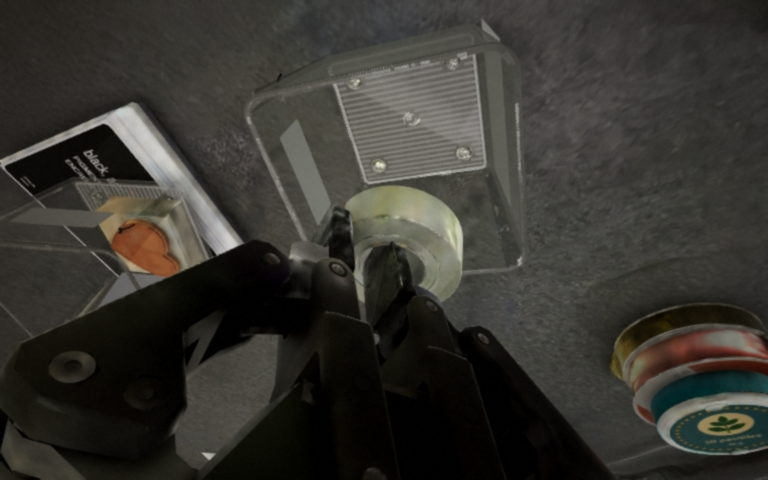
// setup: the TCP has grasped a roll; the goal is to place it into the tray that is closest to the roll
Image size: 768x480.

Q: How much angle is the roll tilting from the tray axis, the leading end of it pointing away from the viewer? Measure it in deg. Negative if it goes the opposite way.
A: -3.1
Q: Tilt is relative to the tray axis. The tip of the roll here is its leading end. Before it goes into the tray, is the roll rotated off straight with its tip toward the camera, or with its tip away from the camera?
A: It's rotated with its tip toward the camera.
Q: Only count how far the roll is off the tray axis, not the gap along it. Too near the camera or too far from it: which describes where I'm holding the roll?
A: Too far from it.
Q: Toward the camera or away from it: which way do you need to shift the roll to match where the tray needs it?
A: Toward
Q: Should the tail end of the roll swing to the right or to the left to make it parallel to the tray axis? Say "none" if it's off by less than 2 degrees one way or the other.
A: none
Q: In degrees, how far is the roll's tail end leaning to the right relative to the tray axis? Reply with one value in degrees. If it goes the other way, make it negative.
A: -0.9
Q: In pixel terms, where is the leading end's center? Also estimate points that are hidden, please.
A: (398, 235)
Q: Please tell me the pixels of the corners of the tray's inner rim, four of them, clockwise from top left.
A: (244, 103), (511, 46), (522, 266), (328, 282)
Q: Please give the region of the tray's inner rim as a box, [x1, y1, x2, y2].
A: [244, 46, 522, 282]
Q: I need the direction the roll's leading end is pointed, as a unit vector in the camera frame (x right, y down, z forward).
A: [0.16, -0.68, 0.71]
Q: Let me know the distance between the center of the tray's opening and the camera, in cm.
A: 17.0 cm
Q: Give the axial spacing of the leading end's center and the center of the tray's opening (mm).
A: 8
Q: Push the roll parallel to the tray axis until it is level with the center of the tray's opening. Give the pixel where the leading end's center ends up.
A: (400, 224)
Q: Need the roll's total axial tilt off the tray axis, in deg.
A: 3.2
